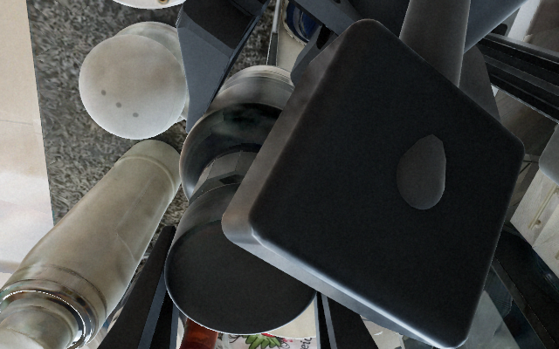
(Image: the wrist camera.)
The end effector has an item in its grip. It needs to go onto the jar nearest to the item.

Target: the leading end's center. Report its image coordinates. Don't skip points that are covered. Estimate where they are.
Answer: (246, 240)

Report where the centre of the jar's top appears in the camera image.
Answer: (243, 221)

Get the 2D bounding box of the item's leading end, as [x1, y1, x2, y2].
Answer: [177, 181, 313, 291]

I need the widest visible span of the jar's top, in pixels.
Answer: 113 px

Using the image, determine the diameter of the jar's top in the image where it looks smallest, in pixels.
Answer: 91 px

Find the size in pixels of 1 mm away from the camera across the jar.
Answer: 2.3

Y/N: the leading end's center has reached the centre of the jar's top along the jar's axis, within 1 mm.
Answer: no

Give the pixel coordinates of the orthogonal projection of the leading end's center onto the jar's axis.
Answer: (240, 236)

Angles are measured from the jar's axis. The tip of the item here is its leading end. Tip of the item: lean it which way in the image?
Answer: Right

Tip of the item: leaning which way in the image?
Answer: Left

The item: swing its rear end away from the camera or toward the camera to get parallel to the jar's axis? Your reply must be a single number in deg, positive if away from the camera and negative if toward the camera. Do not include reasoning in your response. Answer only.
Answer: 1

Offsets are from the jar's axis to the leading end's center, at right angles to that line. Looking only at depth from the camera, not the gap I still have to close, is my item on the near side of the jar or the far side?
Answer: It's on the far side.
